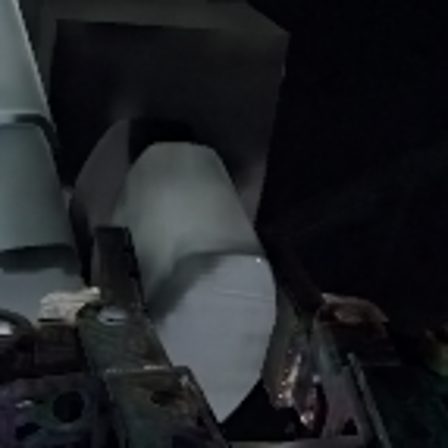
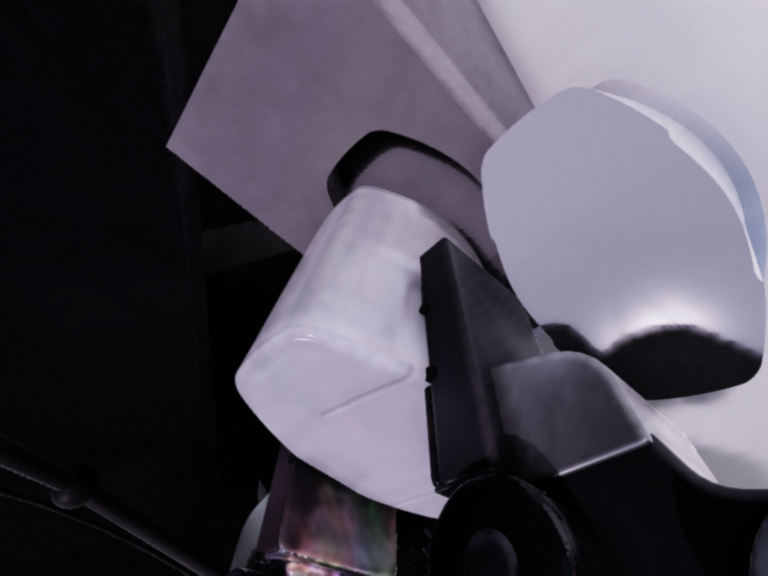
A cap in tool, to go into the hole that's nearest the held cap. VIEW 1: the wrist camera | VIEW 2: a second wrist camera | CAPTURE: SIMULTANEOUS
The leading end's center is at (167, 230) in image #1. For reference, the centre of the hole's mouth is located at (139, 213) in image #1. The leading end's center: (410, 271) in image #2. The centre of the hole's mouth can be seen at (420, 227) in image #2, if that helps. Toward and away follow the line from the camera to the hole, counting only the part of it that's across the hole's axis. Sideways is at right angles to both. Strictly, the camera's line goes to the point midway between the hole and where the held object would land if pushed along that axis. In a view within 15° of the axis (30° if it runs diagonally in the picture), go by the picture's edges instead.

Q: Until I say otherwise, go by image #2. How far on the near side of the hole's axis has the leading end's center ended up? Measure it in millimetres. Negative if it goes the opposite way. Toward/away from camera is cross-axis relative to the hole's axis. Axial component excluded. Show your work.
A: Image #2: leading end at (410, 271), hole at (420, 227)
Image #1: leading end at (167, 230), hole at (139, 213)
Let g be the gap along the axis, d the offset away from image #2's camera, and s the offset to the right in image #2
s ≈ -0.8 mm
In image #2 it looks 10.6 mm out along the axis: 0.5 g + 0.86 d + 0.01 s = 10.6
In image #1 it looks 6.4 mm out along the axis: 0.5 g - 0.18 d - 0.85 s = 6.4
Solving: g = 13.1 mm, d = 4.7 mm
Answer: -4.7
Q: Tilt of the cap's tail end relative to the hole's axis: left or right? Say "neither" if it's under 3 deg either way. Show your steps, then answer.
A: Leading end at (410, 271)
30 mm back along its center line: (396, 363)
If it were straight, that would be at (393, 370)
The difference has a component of 1.9 px right
At about 5.63 px/mm, that's 1.9 / 5.63 = 0.3 mm
Its tail end leans asin(0.3 / 30) = 1° that way, so its leading end points left
Answer: neither
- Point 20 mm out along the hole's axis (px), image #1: (154, 253)
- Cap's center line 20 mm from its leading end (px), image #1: (180, 277)
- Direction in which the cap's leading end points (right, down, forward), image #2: [0.14, -0.58, 0.80]
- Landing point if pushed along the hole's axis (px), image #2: (415, 241)
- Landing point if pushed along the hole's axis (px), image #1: (156, 206)
